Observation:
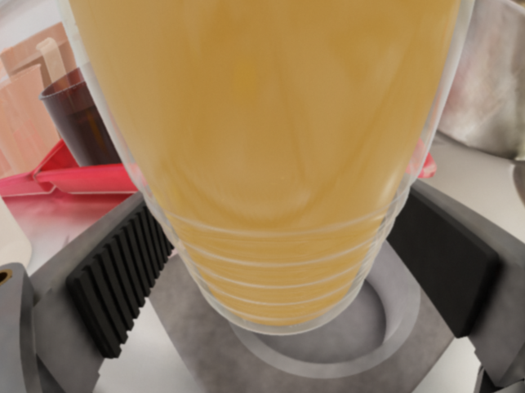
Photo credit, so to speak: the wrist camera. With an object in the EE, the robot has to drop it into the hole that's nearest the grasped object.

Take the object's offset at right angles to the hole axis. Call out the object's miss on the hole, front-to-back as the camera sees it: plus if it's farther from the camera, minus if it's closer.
+3 mm
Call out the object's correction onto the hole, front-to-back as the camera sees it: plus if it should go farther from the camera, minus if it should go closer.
-3 mm
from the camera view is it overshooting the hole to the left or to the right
to the left
